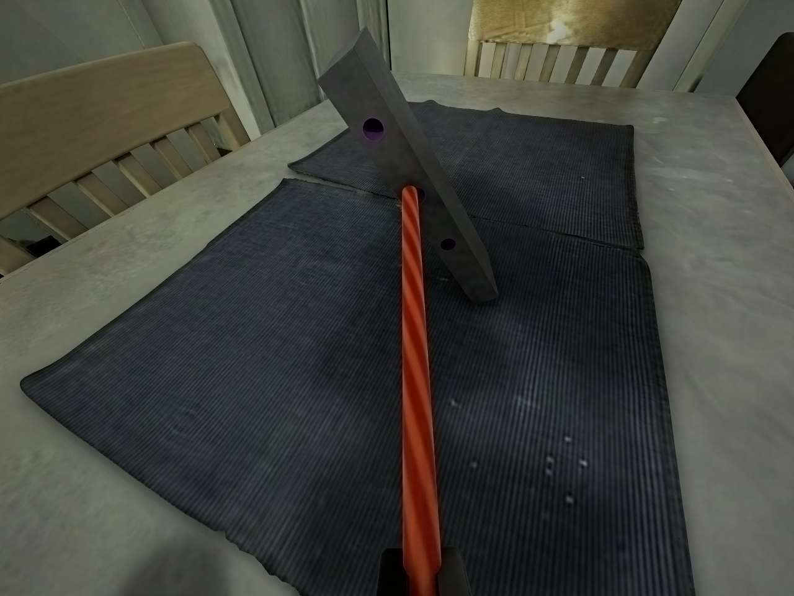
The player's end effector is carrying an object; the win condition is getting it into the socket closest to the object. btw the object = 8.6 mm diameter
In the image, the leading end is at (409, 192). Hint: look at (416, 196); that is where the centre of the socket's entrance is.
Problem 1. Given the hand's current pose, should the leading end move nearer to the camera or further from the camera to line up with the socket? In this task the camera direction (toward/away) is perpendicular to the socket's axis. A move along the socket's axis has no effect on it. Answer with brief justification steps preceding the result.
Leading end at (409, 192), socket at (416, 196)
Gap along the axis ≈ 7.4 mm
Pushed straight in, it lands at (409, 185)
Its miss has a component of 10.9 px nearer to the camera
Scale that way ≈ 1.56 px/mm
Offset = 10.9 / 1.56 = 7.0 mm
Final answer: further

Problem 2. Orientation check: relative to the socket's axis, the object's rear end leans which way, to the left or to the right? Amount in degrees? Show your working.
Leading end at (409, 192)
50 mm back along its center line: (411, 250)
If it were straight, that would be at (409, 250)
The difference has a component of 2.2 px to the right
At about 2.19 px/mm, that's 2.2 / 2.19 = 1.0 mm
Its rear end leans asin(1.0 / 50) = 1° that way, so its leading end points to the left
Final answer: right, 1°
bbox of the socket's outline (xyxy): [407, 188, 425, 204]
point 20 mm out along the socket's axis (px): (416, 215)
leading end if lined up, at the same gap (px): (416, 203)
